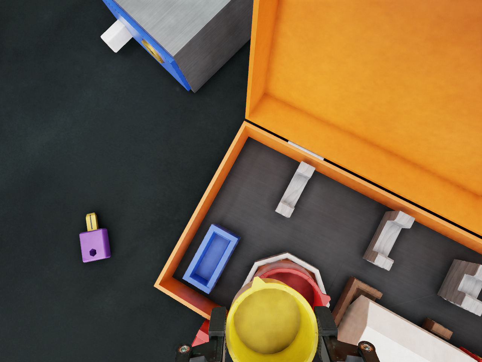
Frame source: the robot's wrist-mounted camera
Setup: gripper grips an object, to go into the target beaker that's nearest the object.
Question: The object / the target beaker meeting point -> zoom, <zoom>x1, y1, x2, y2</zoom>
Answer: <zoom>200, 162, 400, 362</zoom>
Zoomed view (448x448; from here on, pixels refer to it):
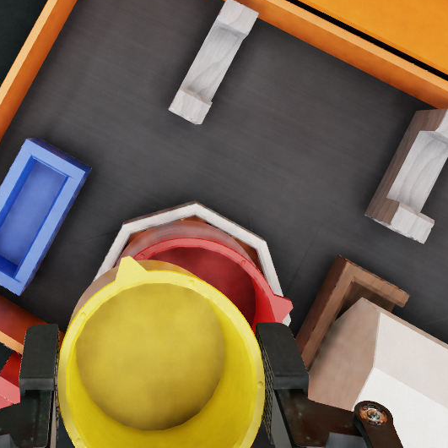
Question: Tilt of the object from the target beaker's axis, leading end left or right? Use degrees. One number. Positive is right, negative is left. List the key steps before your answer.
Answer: Leading end at (149, 346)
30 mm back along its center line: (156, 368)
If it were straight, that would be at (147, 384)
The difference has a component of 9.8 px right
At about 4.06 px/mm, that's 9.8 / 4.06 = 2.4 mm
Its rear end leans asin(2.4 / 30) = 5° that way, so its leading end points left
=> -5
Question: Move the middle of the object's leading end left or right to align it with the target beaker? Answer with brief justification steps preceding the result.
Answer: Leading end at (149, 346), target beaker at (190, 331)
Gap along the axis ≈ 14.7 mm
Pushed straight in, it lands at (149, 332)
Its miss has a component of 40.9 px left
Scale that way ≈ 3.25 px/mm
Offset = 40.9 / 3.25 = 12.6 mm
=> Right
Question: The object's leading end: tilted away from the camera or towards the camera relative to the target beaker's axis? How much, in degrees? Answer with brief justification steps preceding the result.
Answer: If it were straight, the object would be seen about 17° from end-on
It's seen about 10° from end-on
Its rear end leans 17 - 10 = 7° towards the camera, so its leading end points away from the camera
=> Away, 7 degrees
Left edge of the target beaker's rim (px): (107, 333)
